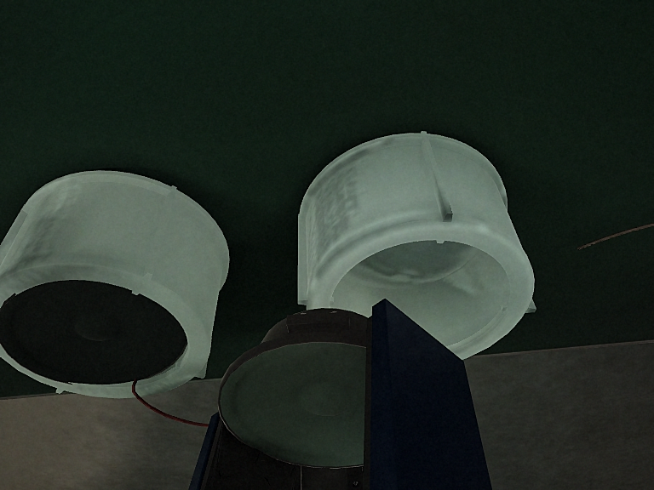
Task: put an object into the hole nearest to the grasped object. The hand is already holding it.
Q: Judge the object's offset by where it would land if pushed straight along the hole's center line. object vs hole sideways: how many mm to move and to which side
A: 25.6 mm, right
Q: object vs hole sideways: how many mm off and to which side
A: 25.6 mm, left
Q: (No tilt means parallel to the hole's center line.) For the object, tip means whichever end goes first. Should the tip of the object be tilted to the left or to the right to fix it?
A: The tip should be tilted to the left.
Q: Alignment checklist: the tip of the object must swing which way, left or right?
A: left
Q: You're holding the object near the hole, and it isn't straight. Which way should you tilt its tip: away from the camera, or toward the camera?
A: toward
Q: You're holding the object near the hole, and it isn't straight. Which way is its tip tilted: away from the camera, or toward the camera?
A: away
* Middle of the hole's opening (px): (419, 307)
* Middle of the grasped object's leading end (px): (328, 348)
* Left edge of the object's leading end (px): (267, 352)
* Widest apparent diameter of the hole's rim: 183 px
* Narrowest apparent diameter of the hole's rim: 115 px
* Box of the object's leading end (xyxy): [266, 303, 392, 386]
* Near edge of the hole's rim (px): (417, 242)
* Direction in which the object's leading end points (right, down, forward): [0.03, -0.63, 0.77]
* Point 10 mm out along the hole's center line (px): (425, 336)
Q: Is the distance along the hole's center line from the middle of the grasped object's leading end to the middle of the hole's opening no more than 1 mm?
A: No
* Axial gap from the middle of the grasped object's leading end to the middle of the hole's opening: 11.2 mm
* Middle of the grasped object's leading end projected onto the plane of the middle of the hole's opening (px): (327, 315)
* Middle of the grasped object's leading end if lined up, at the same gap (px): (426, 340)
